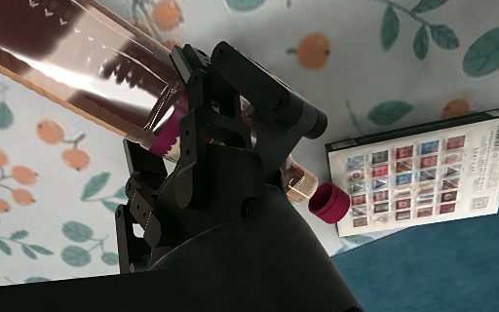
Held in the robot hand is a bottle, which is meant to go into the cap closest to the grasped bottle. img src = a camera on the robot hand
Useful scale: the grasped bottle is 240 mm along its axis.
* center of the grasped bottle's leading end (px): (307,188)
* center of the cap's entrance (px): (320,197)
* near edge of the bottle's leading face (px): (314,193)
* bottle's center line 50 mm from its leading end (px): (260,161)
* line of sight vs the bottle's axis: 55.7 degrees
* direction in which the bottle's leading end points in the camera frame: [0.79, 0.45, 0.41]
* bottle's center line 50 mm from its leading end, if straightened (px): (260,156)
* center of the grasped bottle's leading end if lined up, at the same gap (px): (311,190)
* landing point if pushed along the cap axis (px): (316,194)
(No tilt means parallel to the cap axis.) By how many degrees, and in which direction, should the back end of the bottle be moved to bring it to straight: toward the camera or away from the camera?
8.3°, away from the camera
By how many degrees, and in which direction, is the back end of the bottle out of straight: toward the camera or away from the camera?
8.3°, toward the camera
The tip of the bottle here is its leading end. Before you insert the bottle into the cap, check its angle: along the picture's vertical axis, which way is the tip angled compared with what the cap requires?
Up
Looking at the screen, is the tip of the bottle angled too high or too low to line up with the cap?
Too high
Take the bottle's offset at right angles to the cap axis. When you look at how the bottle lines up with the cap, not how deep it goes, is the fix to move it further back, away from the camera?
No
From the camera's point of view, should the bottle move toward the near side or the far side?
Toward the near side.
